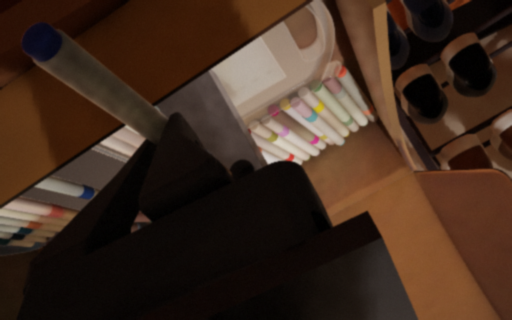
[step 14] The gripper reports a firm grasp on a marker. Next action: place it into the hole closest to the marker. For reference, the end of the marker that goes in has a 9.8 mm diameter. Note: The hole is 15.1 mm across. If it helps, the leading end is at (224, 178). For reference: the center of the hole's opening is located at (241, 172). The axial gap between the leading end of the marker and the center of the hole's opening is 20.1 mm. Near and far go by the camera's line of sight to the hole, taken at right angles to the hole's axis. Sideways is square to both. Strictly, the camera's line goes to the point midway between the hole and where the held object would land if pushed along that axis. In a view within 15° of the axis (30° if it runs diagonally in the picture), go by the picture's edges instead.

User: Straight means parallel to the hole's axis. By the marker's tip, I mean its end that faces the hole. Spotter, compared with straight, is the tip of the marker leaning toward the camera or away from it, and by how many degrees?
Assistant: Away from the camera, 2°

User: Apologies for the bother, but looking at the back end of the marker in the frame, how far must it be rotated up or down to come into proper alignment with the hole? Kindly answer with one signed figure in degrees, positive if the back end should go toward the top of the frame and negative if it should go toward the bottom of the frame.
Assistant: -4°

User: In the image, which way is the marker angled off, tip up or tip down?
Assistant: Tip down
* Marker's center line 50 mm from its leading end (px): (179, 144)
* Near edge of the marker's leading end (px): (231, 182)
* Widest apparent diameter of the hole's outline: 27 px
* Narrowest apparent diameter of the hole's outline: 24 px
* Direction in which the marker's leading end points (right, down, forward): [0.29, 0.31, 0.91]
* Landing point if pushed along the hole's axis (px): (239, 186)
